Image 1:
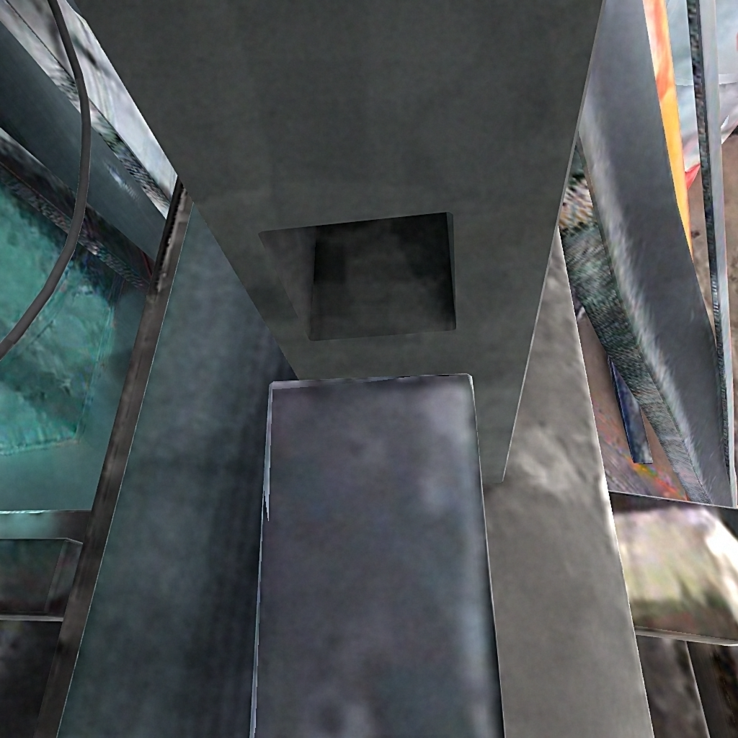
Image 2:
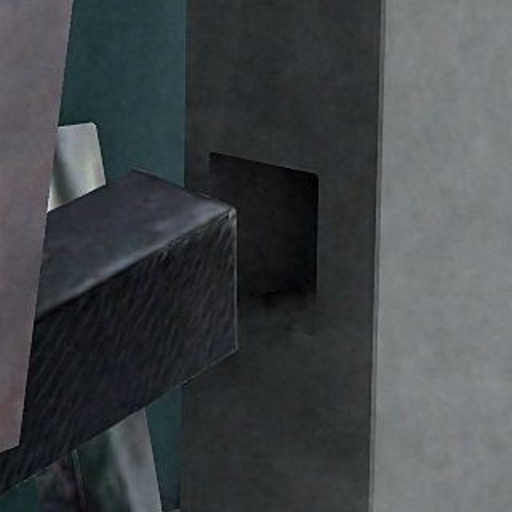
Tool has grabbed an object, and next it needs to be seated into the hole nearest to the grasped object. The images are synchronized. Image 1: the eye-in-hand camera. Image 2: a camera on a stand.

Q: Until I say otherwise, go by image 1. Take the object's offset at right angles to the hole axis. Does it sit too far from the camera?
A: No.

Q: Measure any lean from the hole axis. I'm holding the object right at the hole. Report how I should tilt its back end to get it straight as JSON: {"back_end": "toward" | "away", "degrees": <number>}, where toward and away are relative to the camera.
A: {"back_end": "toward", "degrees": 13}

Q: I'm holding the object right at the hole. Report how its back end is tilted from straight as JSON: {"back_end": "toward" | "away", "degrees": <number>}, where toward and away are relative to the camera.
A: {"back_end": "away", "degrees": 13}
